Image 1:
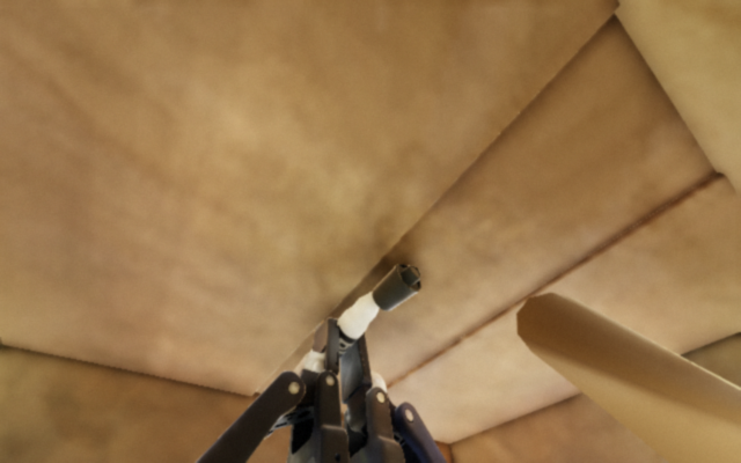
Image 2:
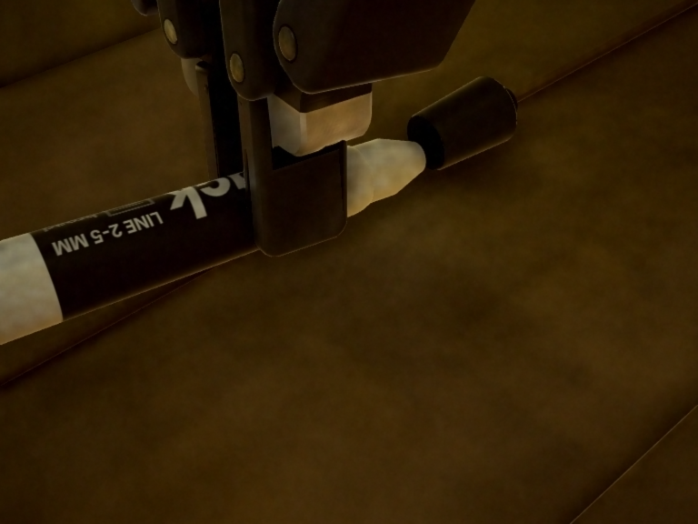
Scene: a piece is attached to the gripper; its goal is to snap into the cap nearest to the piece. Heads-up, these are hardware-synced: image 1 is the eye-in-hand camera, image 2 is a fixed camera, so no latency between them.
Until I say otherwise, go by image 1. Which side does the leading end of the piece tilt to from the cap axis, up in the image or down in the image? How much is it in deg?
Up, 6.7 degrees

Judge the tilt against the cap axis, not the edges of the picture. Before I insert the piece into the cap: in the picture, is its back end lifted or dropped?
Dropped

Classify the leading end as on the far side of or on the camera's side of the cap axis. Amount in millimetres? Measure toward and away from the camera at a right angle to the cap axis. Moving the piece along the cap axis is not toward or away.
Far side, 1.8 mm

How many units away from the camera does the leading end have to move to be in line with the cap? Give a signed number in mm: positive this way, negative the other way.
-1.8

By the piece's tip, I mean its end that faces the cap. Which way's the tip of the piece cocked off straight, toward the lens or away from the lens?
Away

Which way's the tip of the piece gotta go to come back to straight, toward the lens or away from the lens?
Toward
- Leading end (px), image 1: (377, 296)
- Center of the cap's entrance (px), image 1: (382, 299)
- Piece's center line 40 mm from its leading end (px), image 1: (340, 337)
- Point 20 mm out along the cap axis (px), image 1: (361, 316)
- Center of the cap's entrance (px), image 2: (426, 142)
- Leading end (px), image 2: (415, 157)
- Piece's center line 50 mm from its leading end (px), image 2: (240, 214)
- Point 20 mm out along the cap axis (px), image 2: (362, 175)
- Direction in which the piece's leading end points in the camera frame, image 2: [0.82, -0.32, 0.47]
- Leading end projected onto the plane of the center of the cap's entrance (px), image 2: (423, 152)
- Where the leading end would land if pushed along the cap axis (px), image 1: (380, 293)

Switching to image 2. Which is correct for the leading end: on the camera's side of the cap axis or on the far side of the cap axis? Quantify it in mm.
Far side, 3.2 mm
